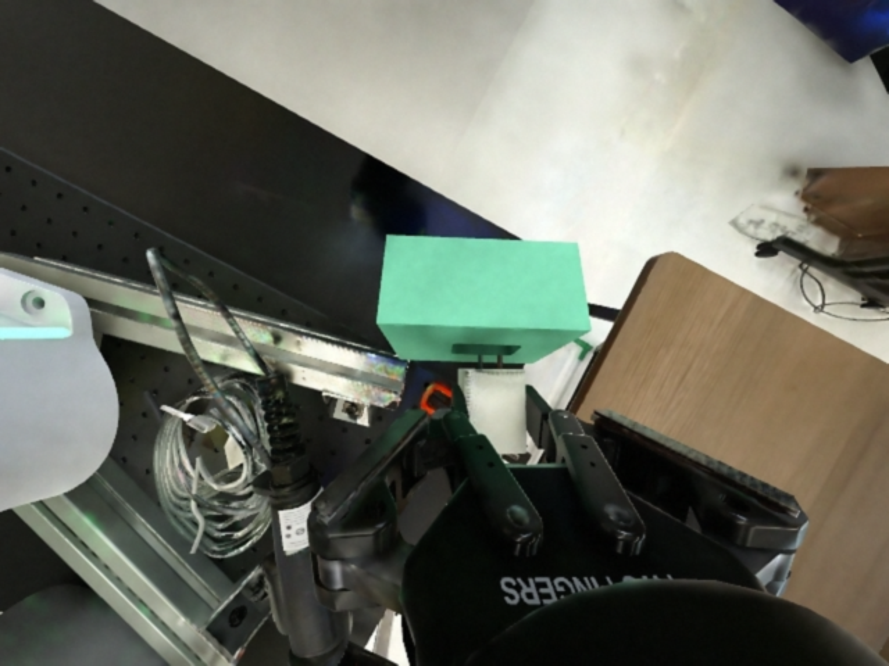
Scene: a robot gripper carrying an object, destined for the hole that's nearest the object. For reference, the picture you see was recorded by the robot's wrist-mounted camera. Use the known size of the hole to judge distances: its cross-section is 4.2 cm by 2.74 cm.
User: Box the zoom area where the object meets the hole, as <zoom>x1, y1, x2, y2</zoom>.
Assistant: <zoom>420, 310, 590, 480</zoom>
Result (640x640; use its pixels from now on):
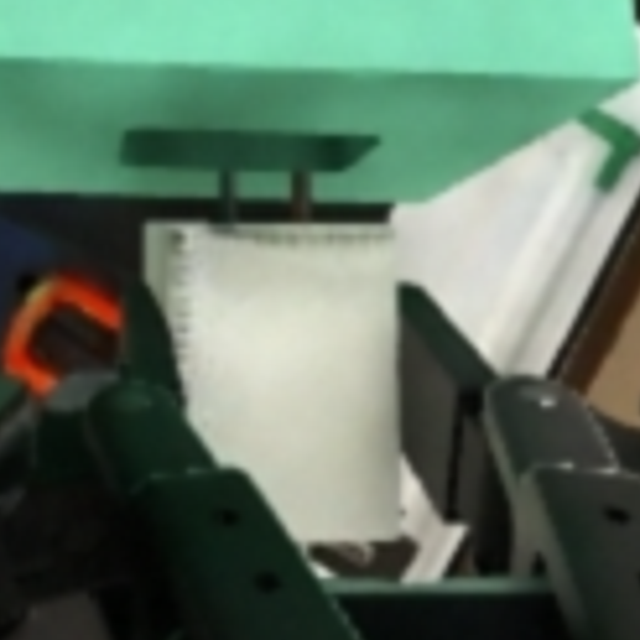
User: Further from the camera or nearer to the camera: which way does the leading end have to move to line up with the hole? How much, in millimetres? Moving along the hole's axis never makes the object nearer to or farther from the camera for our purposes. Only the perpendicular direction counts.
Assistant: Hard to tell from this view: probably between 6.0 mm nearer and 9.0 mm further. I'd look again from closer, or from another side.
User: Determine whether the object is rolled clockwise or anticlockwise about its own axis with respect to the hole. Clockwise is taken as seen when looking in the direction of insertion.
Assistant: clockwise
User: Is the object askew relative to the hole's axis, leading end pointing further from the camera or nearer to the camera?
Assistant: nearer
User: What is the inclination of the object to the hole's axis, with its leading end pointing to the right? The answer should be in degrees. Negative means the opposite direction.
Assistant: +1
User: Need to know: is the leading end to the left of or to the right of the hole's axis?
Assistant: right
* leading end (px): x=264, y=170
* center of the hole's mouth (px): x=242, y=152
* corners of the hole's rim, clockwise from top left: x=124, y=126, x=389, y=135, x=342, y=174, x=116, y=166
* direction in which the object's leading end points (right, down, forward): [0.01, -0.99, 0.13]
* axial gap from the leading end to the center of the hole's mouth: 3.6 mm
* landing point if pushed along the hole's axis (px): x=263, y=149
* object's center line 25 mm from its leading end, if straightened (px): x=268, y=322
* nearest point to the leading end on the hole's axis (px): x=242, y=173
